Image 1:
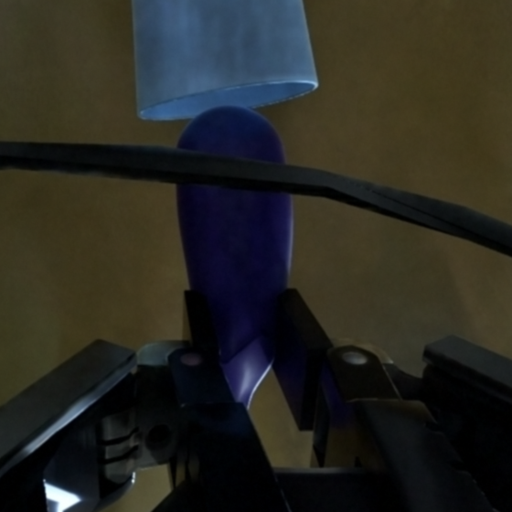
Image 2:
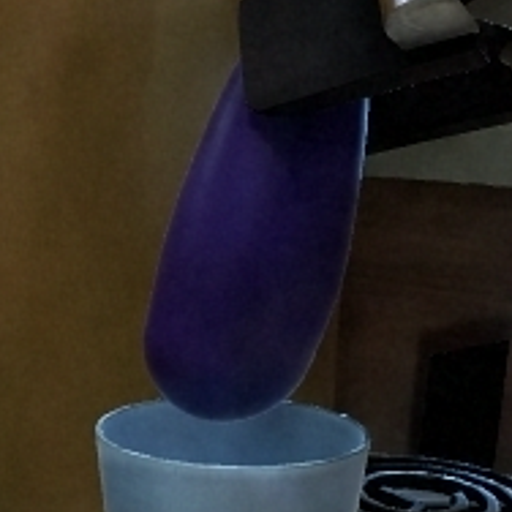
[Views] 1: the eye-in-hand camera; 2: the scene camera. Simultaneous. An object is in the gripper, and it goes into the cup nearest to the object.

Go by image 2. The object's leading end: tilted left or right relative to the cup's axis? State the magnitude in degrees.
11° left

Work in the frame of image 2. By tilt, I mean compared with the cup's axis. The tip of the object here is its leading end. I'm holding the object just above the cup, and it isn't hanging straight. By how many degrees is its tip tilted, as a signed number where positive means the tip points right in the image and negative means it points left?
-11°

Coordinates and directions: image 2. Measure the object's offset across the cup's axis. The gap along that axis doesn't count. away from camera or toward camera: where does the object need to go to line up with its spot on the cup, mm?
toward camera, 3.3 mm

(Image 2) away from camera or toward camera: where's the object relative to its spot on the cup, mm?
away from camera, 3.3 mm

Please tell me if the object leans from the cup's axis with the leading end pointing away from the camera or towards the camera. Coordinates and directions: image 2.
away

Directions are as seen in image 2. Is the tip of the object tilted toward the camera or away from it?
away
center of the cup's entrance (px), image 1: (225, 102)
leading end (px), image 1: (223, 107)
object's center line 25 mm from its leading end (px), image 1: (230, 194)
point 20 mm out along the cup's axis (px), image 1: (233, 176)
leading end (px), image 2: (207, 417)
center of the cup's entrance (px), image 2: (233, 426)
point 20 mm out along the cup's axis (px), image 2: (238, 312)
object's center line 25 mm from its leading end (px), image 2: (241, 282)
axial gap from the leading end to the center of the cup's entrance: 0.6 mm
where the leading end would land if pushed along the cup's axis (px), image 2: (207, 420)
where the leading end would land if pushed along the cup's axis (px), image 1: (223, 105)

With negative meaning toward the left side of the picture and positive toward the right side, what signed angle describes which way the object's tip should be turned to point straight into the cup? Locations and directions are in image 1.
-2°

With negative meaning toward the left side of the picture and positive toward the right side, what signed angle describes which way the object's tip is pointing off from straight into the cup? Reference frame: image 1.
+2°
